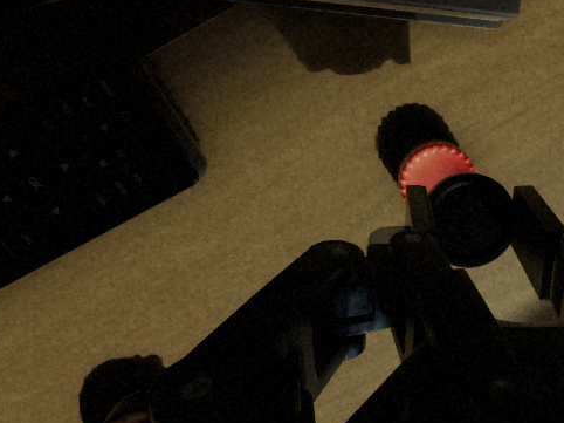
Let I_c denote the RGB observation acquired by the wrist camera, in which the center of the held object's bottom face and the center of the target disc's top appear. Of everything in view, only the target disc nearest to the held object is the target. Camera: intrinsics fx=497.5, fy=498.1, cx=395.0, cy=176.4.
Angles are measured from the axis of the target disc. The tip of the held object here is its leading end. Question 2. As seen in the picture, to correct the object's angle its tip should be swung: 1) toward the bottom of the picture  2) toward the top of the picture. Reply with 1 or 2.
2
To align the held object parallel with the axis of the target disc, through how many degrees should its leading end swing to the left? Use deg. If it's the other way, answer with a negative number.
3
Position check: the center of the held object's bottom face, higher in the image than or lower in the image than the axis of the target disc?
Lower
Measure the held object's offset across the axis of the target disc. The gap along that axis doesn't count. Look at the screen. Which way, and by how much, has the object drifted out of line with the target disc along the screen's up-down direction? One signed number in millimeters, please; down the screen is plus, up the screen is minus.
+2.4 mm
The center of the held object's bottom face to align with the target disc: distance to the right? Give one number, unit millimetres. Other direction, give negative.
-3.5
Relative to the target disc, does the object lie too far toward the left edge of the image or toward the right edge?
It lies too far toward the right edge.
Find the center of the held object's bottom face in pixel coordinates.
(466, 218)
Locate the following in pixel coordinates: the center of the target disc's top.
(438, 182)
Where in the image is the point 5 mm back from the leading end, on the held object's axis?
(469, 220)
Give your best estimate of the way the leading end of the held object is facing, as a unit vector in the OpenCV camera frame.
[-0.04, -0.06, 1.00]
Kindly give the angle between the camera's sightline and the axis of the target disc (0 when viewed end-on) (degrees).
20 degrees
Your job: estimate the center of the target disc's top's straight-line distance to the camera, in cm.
20.5 cm
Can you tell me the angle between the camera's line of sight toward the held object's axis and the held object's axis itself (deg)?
13 degrees
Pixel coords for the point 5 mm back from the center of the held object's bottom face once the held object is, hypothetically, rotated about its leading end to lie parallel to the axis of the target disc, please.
(469, 223)
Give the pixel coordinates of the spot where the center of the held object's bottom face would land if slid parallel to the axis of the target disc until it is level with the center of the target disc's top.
(446, 187)
